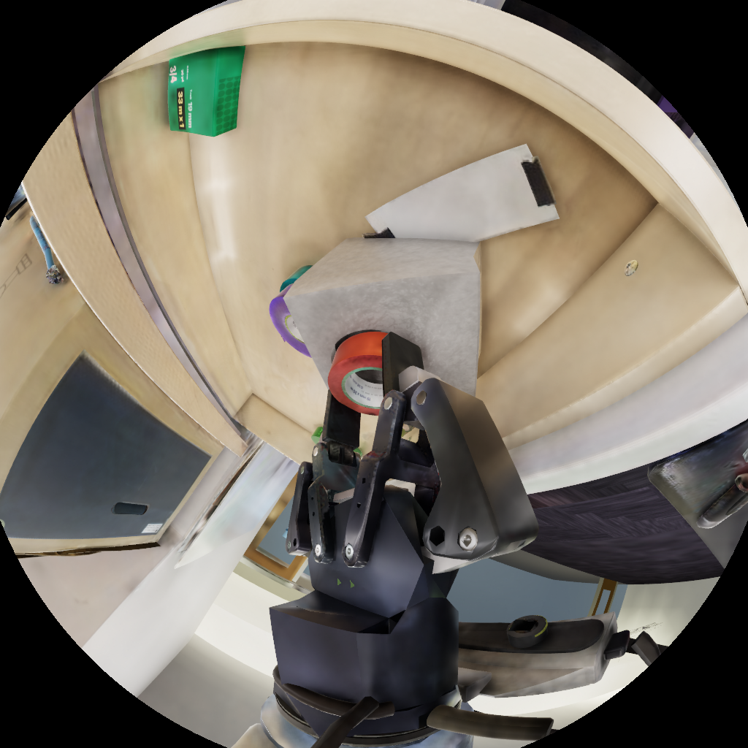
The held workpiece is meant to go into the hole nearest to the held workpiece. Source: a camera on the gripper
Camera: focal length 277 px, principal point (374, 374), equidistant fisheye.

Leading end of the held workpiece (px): (377, 365)
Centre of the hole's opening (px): (374, 364)
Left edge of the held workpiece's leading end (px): (334, 358)
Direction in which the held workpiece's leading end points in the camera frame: [0.12, -0.73, 0.67]
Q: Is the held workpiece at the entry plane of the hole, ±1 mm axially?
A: Yes
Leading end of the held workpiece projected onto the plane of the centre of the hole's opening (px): (377, 364)
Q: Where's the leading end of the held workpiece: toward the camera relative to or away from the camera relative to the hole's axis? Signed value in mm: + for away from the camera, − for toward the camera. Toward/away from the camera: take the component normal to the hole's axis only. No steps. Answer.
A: -0.7
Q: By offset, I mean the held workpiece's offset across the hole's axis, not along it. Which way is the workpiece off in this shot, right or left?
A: It's off to the right.
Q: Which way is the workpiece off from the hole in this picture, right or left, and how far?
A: Right, 2.2 mm
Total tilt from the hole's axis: 0.5°
